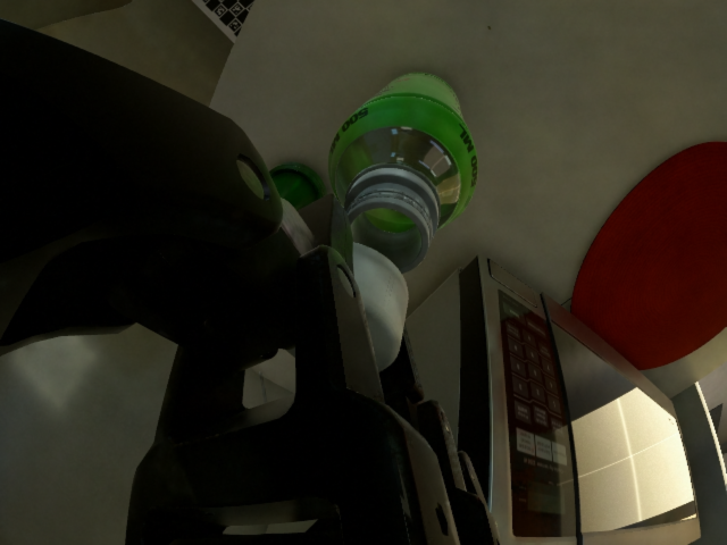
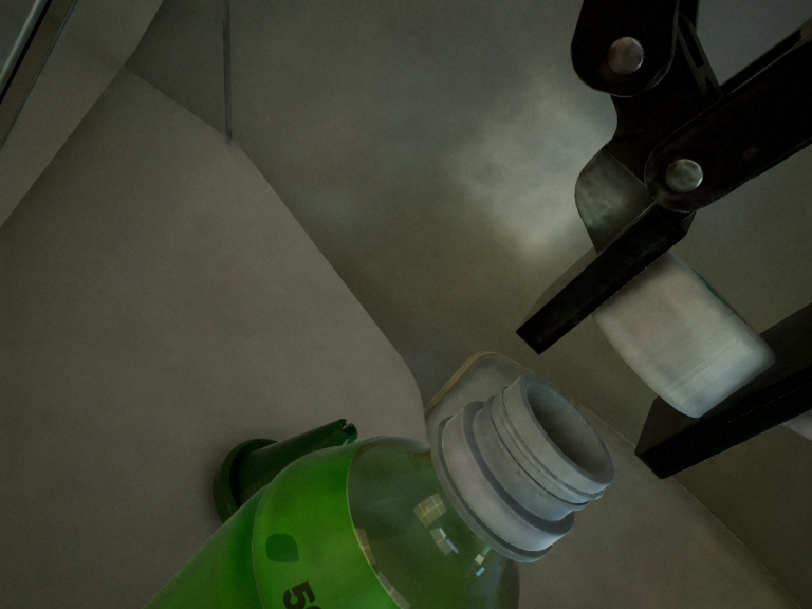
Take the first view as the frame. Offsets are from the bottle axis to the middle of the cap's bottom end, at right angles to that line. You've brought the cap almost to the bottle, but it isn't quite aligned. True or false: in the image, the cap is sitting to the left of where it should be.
True
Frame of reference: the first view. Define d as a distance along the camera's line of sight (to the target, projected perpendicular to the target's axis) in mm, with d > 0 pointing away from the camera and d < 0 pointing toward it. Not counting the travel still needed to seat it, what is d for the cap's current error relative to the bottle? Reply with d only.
4.4
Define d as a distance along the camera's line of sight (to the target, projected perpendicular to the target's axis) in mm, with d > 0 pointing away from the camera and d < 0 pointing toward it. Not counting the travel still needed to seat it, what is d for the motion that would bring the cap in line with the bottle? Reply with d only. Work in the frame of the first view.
-4.4
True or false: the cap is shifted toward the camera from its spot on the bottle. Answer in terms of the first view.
False
